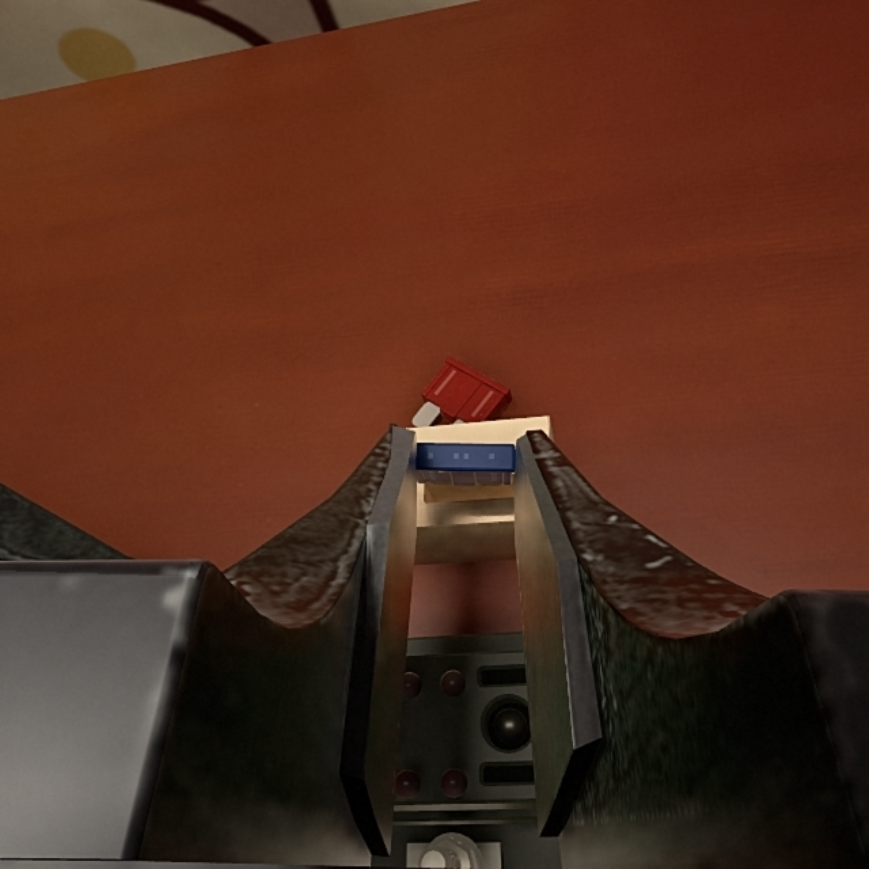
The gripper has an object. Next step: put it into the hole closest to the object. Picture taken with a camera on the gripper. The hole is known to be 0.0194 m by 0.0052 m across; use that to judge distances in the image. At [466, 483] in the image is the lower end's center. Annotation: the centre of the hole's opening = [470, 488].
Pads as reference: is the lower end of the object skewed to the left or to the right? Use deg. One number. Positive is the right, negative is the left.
4
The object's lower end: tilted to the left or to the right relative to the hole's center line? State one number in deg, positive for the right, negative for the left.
-3
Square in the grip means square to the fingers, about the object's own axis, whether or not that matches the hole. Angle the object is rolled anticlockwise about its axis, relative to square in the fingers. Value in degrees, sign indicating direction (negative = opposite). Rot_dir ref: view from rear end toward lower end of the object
-1
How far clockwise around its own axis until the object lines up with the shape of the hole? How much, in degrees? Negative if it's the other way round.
-3
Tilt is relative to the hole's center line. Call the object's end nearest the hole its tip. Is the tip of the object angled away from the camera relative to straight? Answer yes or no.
yes
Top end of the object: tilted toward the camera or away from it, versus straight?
Toward
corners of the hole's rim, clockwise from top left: [424, 480], [516, 473], [517, 496], [423, 503]
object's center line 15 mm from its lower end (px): [462, 463]
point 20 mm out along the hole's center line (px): [451, 443]
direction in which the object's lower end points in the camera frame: [0.08, 0.31, 0.95]
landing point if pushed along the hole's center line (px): [468, 488]
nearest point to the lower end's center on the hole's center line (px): [468, 483]
